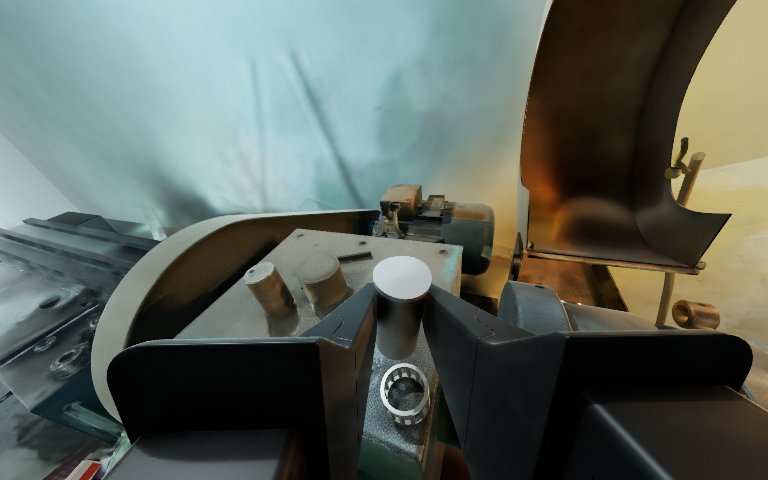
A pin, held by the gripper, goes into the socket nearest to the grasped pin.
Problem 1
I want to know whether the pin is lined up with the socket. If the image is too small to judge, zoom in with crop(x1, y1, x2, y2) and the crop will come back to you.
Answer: crop(280, 260, 490, 470)
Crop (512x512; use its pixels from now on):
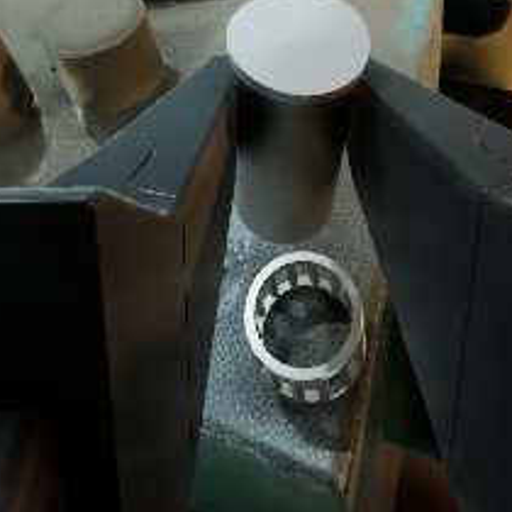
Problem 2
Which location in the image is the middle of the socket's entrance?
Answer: [302, 310]
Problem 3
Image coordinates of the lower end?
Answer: [283, 195]
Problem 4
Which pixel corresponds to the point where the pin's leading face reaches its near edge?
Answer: [294, 245]
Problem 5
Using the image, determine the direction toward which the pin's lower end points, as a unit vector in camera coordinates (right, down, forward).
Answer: [-0.02, 0.79, 0.61]
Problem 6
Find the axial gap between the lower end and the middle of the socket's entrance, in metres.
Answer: 0.0226
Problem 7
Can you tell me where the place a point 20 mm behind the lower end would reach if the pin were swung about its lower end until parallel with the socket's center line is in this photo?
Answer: [270, 133]
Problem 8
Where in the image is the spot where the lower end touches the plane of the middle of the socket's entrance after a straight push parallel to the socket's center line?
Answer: [295, 251]
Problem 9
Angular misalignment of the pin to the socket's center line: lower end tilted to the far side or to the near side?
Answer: far side
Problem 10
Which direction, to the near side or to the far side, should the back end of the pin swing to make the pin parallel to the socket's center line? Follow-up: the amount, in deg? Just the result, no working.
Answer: 4 deg to the far side
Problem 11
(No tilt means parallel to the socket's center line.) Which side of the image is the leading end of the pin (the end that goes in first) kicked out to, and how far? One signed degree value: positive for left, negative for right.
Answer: 9°
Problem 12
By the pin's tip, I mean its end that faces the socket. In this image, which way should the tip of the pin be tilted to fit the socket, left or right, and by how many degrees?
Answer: Right, 9 degrees
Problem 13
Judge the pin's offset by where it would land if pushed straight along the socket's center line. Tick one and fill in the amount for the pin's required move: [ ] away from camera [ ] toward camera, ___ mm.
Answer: Toward camera, 12.0 mm
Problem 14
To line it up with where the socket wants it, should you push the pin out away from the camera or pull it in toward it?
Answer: Pull in
